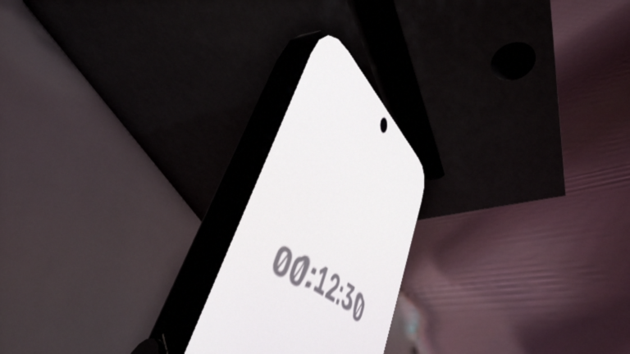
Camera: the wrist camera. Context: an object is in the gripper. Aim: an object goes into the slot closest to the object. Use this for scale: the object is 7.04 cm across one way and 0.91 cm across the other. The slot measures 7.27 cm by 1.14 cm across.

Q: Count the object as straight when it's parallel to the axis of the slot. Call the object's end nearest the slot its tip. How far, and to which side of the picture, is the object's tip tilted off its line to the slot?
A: 12.4° to the right
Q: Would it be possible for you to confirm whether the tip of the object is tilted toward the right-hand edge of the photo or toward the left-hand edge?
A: It is tilted toward the right-hand edge.
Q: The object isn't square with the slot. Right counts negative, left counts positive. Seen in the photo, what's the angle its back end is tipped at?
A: 12.4°
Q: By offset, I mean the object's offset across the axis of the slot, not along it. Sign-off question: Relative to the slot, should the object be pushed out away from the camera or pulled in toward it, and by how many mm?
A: Out away from the camera, 1.8 mm
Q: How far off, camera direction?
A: 1.8 mm too close to the camera.
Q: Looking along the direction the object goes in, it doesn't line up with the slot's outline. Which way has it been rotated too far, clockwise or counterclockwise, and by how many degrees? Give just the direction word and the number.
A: counterclockwise 3.7
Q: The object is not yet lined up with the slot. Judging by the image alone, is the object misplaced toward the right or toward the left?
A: Toward the left
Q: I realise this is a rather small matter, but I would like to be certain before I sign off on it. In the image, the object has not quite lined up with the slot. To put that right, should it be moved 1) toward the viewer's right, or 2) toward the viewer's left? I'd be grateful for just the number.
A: 1
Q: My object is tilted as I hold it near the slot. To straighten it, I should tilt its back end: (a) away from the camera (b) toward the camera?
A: b
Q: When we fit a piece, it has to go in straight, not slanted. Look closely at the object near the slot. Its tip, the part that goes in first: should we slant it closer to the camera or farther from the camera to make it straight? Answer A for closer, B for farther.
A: B
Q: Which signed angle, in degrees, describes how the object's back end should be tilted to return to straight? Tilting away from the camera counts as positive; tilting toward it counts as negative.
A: -23.1°
